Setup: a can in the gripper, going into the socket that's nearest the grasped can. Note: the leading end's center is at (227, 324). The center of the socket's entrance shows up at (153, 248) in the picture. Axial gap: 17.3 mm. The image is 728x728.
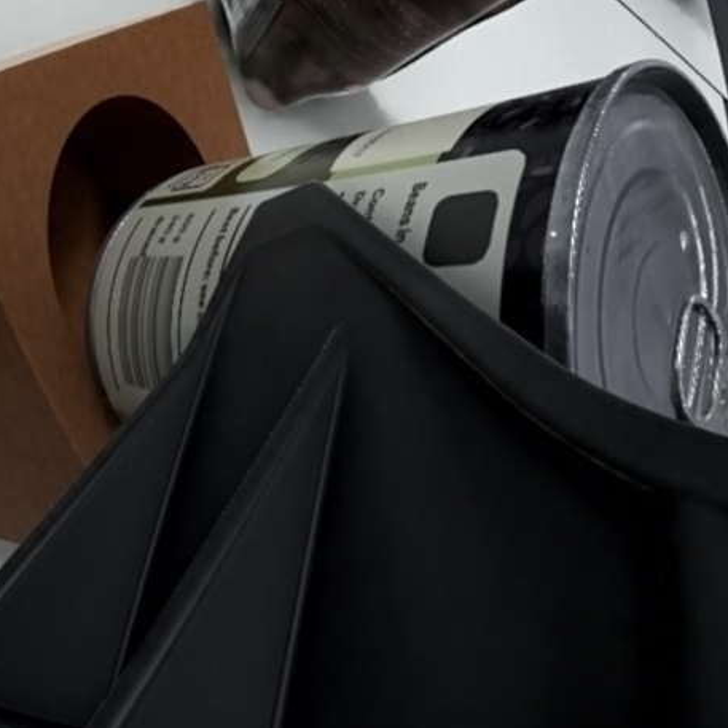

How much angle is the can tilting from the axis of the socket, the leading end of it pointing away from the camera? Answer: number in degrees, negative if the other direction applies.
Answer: 25
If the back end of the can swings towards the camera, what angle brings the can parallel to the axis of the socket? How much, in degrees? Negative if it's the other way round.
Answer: -25
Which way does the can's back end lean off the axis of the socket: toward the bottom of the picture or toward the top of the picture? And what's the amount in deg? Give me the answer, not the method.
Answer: 3 deg down
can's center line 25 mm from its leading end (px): (299, 330)
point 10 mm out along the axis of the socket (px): (188, 245)
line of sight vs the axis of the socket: 55 deg
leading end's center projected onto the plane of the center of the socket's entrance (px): (165, 328)
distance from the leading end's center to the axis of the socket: 19.2 mm
